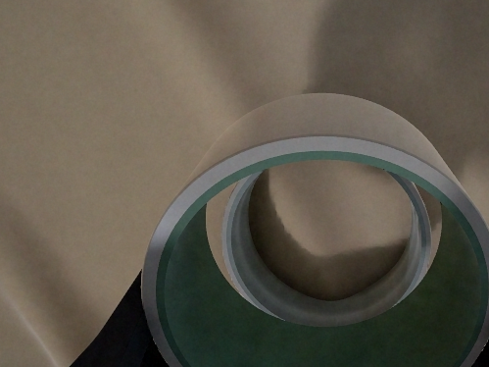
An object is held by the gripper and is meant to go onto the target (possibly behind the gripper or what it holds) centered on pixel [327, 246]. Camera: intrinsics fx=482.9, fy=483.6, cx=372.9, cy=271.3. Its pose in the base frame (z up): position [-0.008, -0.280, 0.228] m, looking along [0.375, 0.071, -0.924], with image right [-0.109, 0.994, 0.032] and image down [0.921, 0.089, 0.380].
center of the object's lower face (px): (326, 232)
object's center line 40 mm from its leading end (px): (327, 299)
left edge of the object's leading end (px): (188, 211)
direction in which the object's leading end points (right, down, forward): [-0.09, -0.50, 0.86]
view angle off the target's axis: 20°
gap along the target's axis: 32.6 mm
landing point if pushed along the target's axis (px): (331, 206)
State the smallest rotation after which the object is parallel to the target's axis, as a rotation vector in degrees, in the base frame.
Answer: [4, -7, 0]
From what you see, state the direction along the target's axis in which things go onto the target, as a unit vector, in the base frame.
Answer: [0.00, 0.00, -1.00]
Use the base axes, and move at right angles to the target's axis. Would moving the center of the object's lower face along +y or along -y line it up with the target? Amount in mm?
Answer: -y, 0.5 mm
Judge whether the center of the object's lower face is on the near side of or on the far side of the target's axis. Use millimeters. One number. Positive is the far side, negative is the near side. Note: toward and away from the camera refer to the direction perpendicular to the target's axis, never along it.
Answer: -16.7
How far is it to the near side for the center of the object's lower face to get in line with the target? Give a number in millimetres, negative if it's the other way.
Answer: -16.7
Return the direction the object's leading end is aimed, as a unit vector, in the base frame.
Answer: [-0.13, -0.07, -0.99]
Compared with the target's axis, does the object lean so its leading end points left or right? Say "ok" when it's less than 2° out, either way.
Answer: left
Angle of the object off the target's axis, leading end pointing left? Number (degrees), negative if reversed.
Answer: +5
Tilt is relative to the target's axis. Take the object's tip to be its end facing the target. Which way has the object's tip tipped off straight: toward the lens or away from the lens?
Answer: Toward the lens, by 7°.
